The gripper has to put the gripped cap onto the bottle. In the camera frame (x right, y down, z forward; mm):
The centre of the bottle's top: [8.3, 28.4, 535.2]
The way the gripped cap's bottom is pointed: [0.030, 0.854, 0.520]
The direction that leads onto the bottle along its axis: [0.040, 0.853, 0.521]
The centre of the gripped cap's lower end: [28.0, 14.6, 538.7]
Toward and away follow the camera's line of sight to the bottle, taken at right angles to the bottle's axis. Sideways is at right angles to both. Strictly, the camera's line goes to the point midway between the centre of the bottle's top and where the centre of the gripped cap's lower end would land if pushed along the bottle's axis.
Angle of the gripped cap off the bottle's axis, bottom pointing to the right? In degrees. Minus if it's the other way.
-1
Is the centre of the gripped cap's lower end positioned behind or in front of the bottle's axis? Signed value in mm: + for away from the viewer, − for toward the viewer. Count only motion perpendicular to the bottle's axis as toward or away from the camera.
10.4
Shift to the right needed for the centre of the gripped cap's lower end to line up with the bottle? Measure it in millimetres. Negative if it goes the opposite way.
-19.9
